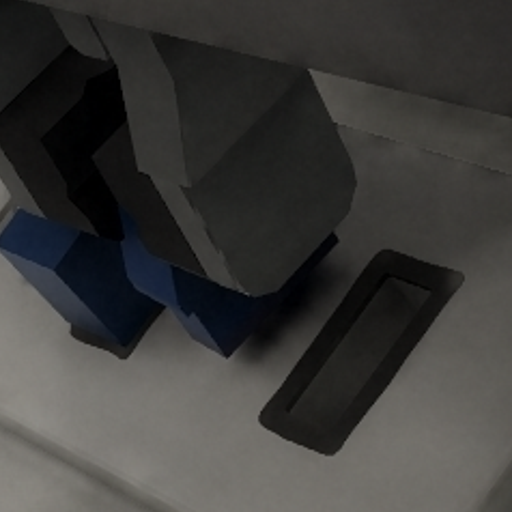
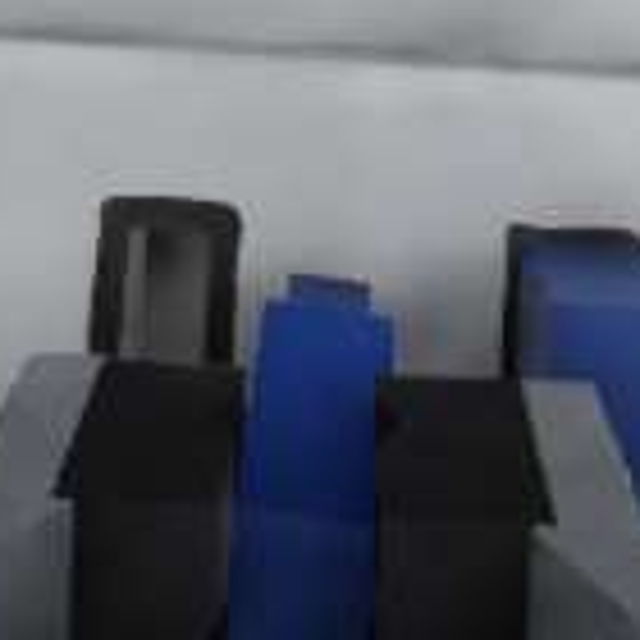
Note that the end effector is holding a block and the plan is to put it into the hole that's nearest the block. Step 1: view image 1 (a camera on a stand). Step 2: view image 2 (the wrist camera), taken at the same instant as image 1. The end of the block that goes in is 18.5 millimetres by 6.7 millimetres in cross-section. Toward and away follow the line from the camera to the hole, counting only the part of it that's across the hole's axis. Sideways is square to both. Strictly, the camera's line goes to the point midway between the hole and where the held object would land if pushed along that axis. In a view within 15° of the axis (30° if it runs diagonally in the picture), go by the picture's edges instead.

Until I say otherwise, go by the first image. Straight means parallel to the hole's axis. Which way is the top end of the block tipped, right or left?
It's tipped right.
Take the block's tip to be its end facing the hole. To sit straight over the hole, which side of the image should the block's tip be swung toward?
Right
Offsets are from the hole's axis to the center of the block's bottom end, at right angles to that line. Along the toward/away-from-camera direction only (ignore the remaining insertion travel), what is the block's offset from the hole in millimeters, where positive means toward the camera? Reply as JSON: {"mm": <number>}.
{"mm": -13.1}
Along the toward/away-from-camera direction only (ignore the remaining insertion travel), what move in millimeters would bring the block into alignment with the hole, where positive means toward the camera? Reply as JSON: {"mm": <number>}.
{"mm": 13.1}
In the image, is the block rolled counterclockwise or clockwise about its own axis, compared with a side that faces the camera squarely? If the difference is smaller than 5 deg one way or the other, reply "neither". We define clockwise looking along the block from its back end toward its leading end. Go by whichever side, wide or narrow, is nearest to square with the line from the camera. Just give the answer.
Counterclockwise
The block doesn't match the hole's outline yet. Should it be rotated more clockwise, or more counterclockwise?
It should be rotated more counterclockwise.
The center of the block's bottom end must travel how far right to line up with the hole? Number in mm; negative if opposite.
3.4
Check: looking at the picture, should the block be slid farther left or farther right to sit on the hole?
Farther right
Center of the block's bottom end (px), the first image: (265, 290)
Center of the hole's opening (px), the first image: (358, 350)
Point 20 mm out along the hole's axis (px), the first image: (270, 245)
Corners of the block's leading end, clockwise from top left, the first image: (302, 222), (340, 240), (227, 359), (191, 338)
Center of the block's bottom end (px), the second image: (315, 390)
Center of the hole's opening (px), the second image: (161, 347)
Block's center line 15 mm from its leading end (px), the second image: (306, 493)
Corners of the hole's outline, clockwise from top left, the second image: (126, 225), (212, 231), (196, 472), (108, 465)
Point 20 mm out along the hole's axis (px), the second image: (112, 446)
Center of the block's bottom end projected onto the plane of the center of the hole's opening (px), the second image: (316, 374)
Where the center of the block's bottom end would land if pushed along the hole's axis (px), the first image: (280, 307)
